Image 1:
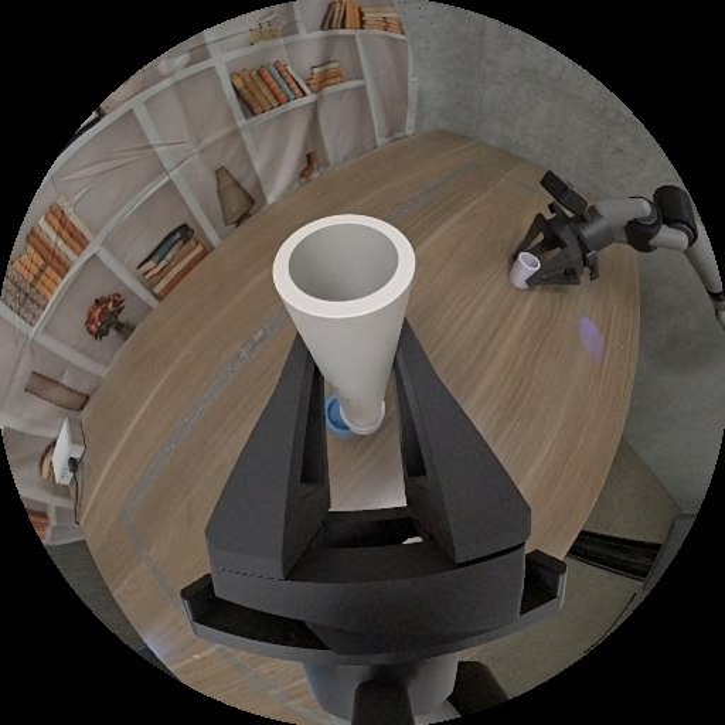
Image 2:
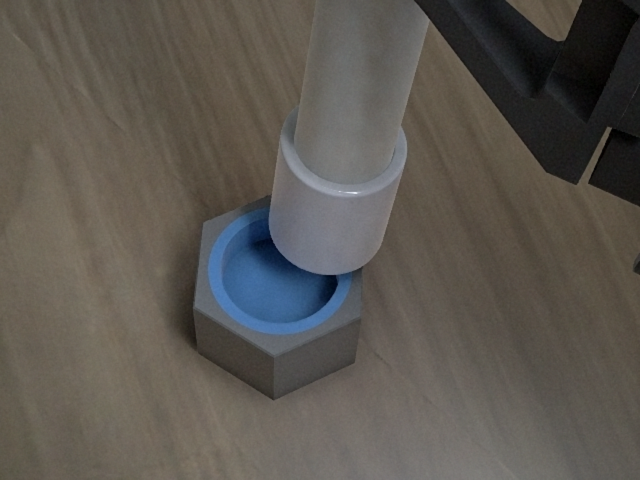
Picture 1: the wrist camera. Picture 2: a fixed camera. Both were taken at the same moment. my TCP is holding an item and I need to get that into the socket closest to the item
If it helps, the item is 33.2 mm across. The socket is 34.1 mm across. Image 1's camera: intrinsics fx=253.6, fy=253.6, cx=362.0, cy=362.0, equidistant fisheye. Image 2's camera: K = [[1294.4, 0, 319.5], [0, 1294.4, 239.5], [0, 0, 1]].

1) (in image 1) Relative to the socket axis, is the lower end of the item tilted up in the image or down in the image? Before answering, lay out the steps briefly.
Lower end at (363, 416)
50 mm back along its center line: (362, 405)
If it were straight, that would be at (356, 403)
The difference has a component of 2.8 px down in the image
At about 1.4 px/mm, that's 2.8 / 1.4 = 2.0 mm
Its rear end leans asin(2.0 / 50) = 2° that way, so its lower end points up in the image
Final answer: Up
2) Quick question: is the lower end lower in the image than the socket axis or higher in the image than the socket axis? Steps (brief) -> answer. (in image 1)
Lower end at (363, 416), socket at (345, 411)
Gap along the axis ≈ 3.5 mm
Pushed straight in, it lands at (363, 416)
Its miss has a component of 5.7 px down in the image
Scale that way ≈ 1.08 px/mm
Offset = 5.7 / 1.08 = 5.3 mm
Final answer: Lower
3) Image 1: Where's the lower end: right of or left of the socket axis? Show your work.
Lower end at (363, 416), socket at (345, 411)
Gap along the axis ≈ 3.5 mm
Pushed straight in, it lands at (363, 416)
Its miss has a component of 18.4 px right
Scale that way ≈ 1.1 px/mm
Offset = 18.4 / 1.1 = 16.7 mm
Final answer: Right
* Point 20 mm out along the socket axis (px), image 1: (341, 406)
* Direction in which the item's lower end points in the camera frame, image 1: [0.02, 0.35, 0.94]
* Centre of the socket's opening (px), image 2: (280, 268)
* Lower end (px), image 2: (326, 226)
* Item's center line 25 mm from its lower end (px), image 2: (336, 178)
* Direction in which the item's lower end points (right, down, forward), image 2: [-0.11, 0.51, 0.85]
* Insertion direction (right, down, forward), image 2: [-0.04, 0.48, 0.88]
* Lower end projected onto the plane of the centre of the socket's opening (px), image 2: (325, 232)
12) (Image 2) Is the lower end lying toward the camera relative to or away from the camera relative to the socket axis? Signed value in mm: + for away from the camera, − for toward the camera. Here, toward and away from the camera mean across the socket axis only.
+12.4
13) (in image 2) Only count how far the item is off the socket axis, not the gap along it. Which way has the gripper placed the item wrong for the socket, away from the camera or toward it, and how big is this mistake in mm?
Away from the camera, 12.4 mm.
